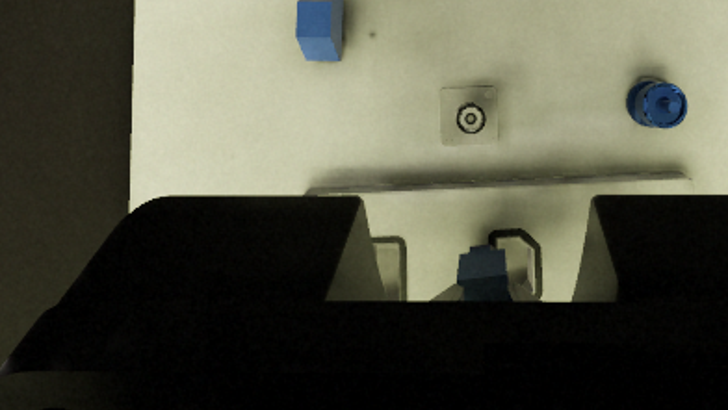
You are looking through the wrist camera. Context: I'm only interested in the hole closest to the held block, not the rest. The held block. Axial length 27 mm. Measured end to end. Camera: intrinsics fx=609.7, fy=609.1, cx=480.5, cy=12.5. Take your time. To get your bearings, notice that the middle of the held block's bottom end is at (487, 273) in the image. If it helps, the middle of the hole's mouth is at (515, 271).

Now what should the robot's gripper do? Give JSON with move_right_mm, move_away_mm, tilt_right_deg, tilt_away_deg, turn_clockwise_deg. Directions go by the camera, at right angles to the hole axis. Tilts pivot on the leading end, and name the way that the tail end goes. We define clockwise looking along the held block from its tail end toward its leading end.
{"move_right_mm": 8.0, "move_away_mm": 3.0, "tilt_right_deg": 5, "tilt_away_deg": -4, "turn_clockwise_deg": 0}
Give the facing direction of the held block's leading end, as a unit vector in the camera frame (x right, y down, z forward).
[0.01, 0.01, 1.00]
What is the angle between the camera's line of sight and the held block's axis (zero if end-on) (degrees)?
23
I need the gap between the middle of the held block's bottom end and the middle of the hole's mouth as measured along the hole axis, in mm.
3.3
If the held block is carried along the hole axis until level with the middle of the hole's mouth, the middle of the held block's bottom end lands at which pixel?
(486, 270)
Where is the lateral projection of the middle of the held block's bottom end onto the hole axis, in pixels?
(516, 275)
